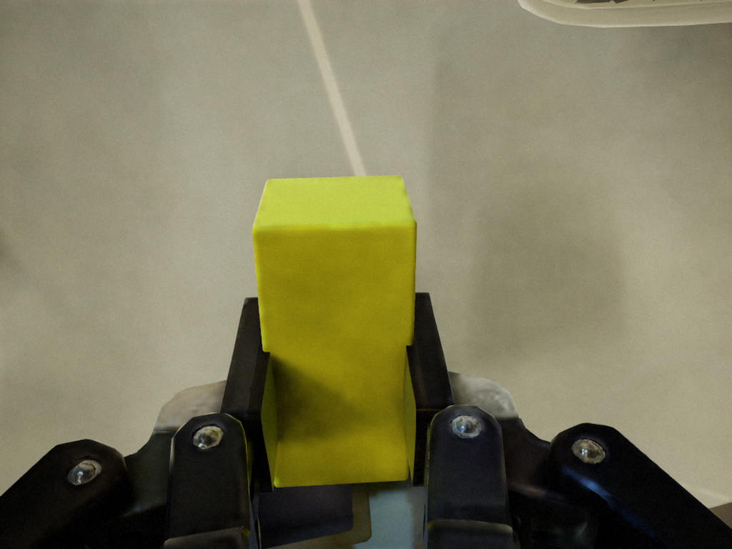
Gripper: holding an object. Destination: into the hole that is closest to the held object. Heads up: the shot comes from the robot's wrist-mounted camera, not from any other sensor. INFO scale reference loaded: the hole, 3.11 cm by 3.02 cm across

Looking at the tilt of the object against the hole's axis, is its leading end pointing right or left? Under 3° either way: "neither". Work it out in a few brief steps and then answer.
Leading end at [341, 441]
50 mm back along its center line: [334, 247]
If it were straight, that would be at [289, 249]
The difference has a component of 42.4 px right
At about 4.89 px/mm, that's 42.4 / 4.89 = 8.7 mm
Its tail end leans asin(8.7 / 50) = 10° that way, so its leading end points left
=> left
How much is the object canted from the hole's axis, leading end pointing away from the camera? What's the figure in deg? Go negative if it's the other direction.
4
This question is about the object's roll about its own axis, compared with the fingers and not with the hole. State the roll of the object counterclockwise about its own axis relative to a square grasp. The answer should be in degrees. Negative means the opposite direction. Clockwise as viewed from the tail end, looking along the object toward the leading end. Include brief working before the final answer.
Across its leading end, its midline runs from [277, 445] to [403, 438]
Square in the fingers, that would run from [278, 444] to [403, 439]
So it's rolled about 1° counterclockwise
=> 1
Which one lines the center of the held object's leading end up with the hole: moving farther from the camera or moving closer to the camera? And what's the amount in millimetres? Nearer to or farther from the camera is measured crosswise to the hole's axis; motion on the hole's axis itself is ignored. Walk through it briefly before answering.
Leading end at [341, 441], hole at [286, 493]
Gap along the axis ≈ 5.5 mm
Pushed straight in, it lands at [345, 459]
Its miss has a component of 12.5 px farther from the camera
Scale that way ≈ 2.81 px/mm
Offset = 12.5 / 2.81 = 4.4 mm
=> 4.4 mm closer
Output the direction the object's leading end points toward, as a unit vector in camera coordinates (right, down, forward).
[0.01, 0.90, 0.43]
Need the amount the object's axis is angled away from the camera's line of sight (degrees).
50
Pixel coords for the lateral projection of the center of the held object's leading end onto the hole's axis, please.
[280, 475]
